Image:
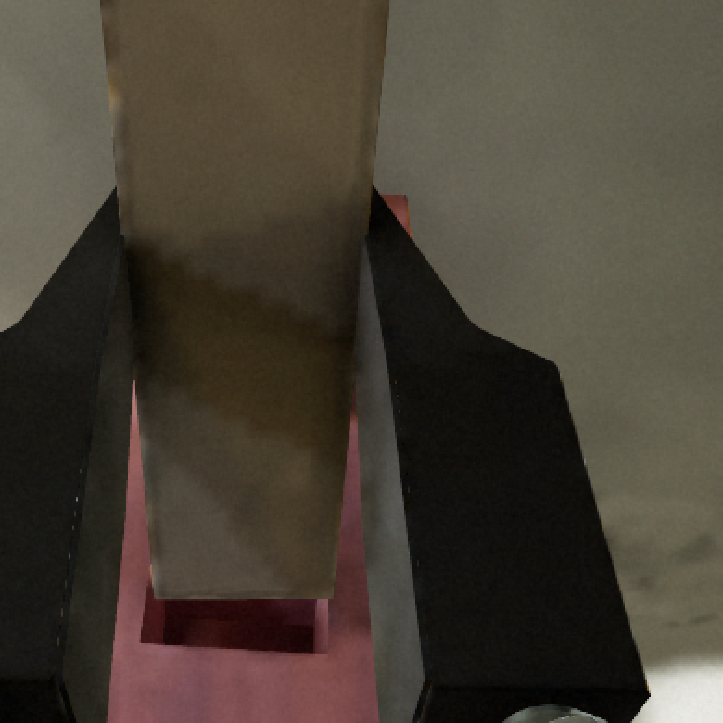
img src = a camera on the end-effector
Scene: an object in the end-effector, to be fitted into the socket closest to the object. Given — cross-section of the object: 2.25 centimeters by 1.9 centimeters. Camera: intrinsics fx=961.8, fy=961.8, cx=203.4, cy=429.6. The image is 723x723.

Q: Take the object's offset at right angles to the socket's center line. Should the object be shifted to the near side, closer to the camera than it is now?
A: No
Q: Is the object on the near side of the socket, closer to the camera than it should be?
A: Yes
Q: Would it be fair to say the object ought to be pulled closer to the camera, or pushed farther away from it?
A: pushed
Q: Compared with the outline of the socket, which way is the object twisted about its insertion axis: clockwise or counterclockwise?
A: It's twisted counterclockwise.
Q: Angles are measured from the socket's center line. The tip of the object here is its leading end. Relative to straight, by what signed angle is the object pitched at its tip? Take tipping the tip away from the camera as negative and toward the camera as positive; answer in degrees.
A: +6.6°
